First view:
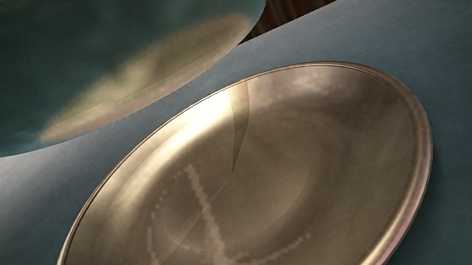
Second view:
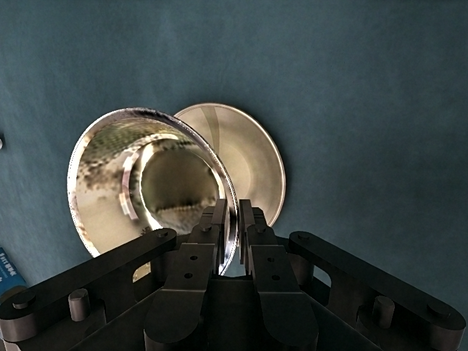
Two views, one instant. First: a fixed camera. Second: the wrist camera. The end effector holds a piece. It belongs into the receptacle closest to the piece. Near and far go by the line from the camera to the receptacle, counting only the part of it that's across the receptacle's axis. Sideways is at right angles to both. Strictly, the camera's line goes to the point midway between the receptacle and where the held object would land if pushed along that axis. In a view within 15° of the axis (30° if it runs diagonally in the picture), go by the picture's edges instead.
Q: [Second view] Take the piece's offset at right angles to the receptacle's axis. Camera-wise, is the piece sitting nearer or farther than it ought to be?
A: farther
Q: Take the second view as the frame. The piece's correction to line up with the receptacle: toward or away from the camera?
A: Toward
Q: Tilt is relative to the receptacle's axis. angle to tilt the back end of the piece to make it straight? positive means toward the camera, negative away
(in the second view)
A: -4.9°
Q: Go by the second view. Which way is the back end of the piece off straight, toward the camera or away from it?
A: Toward the camera, by 4.9°.
